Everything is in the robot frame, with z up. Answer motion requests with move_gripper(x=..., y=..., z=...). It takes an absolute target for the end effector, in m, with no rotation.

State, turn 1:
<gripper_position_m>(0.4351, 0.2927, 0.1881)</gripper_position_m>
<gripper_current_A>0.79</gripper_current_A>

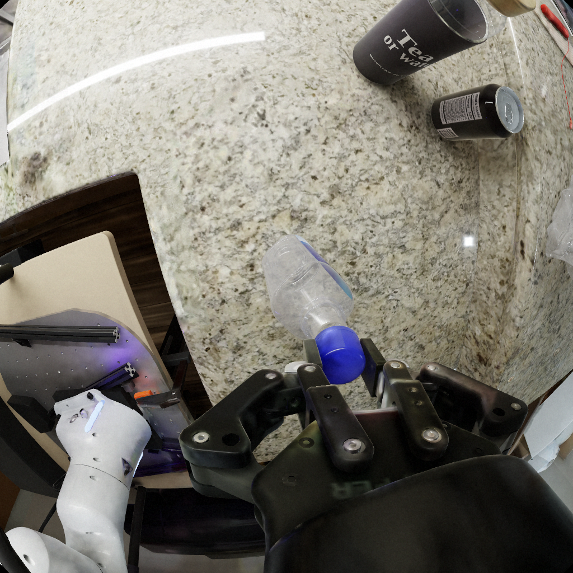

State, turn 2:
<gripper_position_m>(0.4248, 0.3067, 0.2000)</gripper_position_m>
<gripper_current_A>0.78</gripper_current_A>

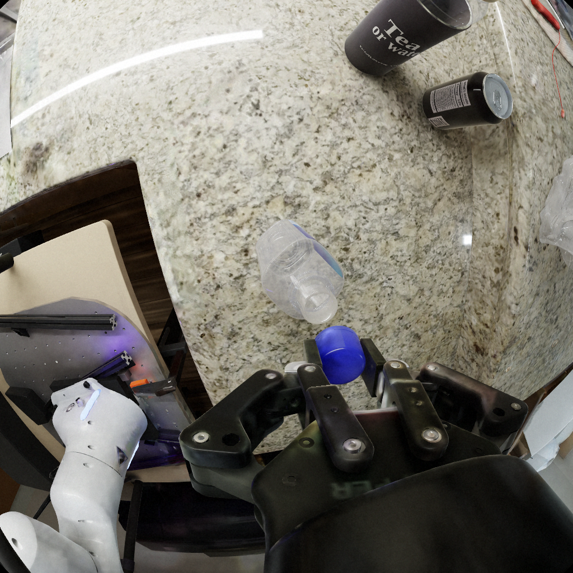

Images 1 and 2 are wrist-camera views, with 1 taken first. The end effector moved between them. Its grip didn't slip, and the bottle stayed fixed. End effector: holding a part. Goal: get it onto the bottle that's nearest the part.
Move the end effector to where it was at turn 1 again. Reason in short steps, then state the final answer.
Now at (0.4248, 0.3067, 0.2000)
Move by (0.0103, -0.0140, -0.0119)
x: 0.4248 + 0.0103 = 0.4351
y: 0.3067 - 0.0140 = 0.2927
z: 0.2000 - 0.0119 = 0.1881
=> move_gripper(x=0.4351, y=0.2927, z=0.1881)
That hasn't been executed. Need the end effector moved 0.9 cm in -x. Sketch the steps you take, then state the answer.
Now at (0.4248, 0.3067, 0.2000)
Move by (-0.0090, 0.0000, 0.0000)
x: 0.4248 - 0.0090 = 0.4158
y: 0.3067 + 0.0000 = 0.3067
z: 0.2000 + 0.0000 = 0.2000
=> move_gripper(x=0.4158, y=0.3067, z=0.2000)
